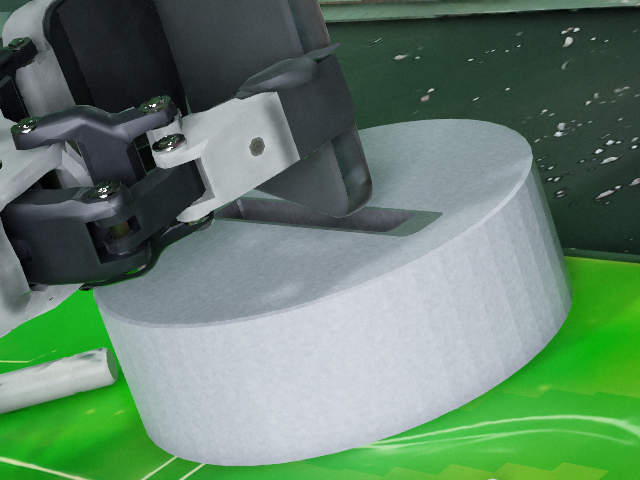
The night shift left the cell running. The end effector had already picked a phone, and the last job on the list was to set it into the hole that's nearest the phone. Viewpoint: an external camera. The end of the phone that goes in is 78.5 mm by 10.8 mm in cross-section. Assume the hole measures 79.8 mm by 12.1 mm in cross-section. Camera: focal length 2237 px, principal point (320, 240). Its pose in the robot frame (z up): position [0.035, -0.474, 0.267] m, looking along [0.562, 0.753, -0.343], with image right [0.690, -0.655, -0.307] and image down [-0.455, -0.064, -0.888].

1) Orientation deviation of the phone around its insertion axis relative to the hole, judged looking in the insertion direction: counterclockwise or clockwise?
clockwise
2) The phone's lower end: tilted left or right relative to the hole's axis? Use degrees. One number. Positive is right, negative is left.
-1.2
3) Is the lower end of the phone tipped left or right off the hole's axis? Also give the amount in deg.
1.2° left
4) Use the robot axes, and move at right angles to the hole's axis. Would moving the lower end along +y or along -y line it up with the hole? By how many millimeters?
4.6 mm -y
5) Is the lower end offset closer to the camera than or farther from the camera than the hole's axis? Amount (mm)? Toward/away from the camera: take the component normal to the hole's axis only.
4.1 mm farther
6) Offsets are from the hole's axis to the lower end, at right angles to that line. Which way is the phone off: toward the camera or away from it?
Away from the camera, 4.1 mm.
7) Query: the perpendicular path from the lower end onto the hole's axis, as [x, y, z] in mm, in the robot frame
[-0.5, -4.6, 0.0]
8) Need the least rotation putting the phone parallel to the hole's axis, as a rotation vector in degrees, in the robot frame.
[-3, 1, 0]
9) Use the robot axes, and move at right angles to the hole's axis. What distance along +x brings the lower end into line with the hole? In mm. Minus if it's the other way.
-0.5
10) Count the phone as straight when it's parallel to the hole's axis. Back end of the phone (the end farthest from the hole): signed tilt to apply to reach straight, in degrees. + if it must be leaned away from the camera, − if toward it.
3.3°
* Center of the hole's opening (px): (309, 214)
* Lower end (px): (294, 194)
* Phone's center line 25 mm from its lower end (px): (269, 117)
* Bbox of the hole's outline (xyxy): [209, 198, 418, 232]
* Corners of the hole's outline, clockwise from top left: (209, 216), (238, 198), (418, 213), (389, 232)
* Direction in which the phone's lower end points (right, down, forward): [0.28, 0.87, 0.40]
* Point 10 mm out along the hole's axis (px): (299, 184)
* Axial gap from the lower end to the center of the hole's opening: 6.0 mm
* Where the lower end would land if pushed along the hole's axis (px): (300, 213)
